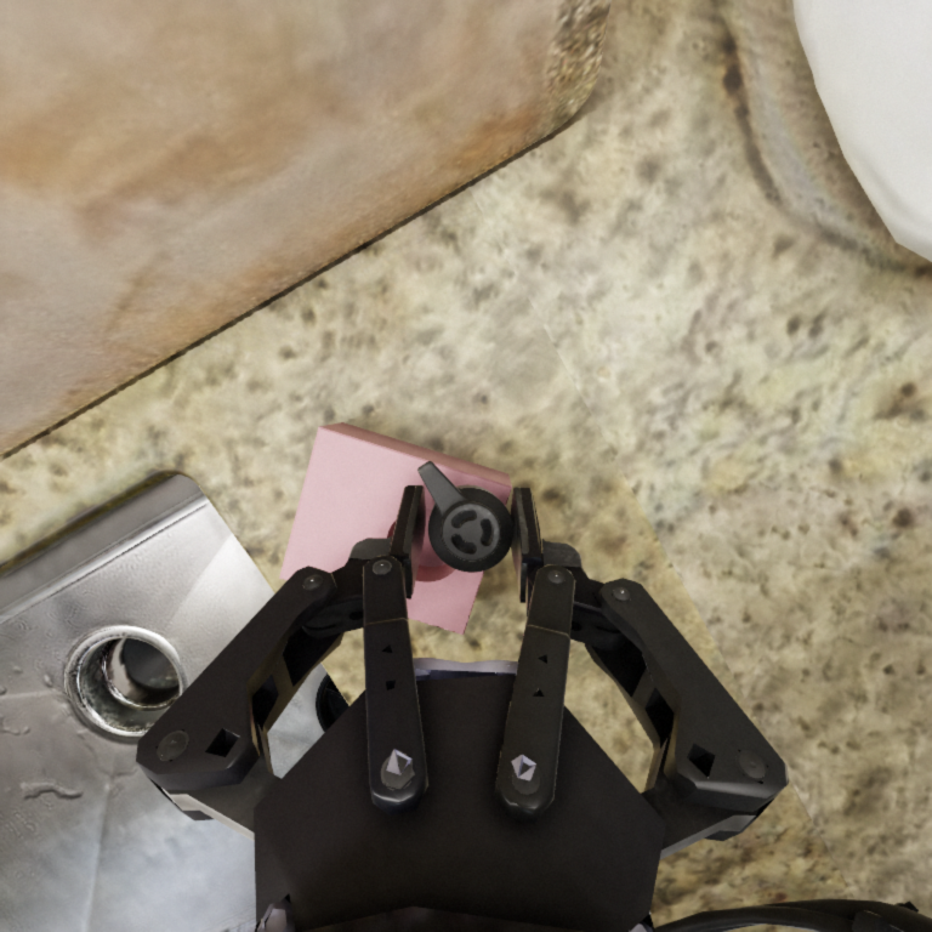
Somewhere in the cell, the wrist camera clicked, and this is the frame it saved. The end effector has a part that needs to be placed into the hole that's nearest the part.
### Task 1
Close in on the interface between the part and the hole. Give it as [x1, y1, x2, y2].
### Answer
[300, 360, 590, 650]
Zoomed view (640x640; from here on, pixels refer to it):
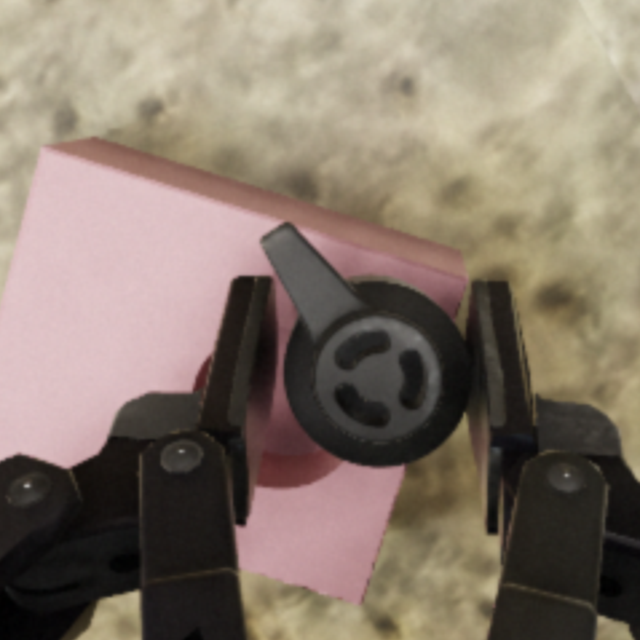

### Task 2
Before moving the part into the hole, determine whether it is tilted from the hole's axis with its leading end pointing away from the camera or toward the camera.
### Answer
away

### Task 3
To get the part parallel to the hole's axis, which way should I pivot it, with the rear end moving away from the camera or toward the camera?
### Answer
away

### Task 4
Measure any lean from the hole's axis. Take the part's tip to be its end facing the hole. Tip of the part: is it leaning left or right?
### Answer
Left.

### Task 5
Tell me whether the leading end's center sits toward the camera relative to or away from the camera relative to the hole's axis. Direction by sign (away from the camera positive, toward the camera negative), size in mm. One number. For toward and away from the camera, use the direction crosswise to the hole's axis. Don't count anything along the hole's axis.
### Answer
-15.5

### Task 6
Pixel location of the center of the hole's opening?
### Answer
[276, 408]

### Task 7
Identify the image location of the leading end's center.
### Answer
[373, 356]

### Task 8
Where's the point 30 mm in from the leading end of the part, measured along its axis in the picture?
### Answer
[381, 375]

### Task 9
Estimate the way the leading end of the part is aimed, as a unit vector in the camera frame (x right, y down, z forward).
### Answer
[-0.04, 0.02, 1.00]

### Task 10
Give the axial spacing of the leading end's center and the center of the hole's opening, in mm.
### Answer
3.3 mm

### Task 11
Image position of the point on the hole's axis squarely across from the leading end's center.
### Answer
[274, 413]

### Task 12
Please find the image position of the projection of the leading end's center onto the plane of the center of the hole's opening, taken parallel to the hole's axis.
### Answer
[373, 352]
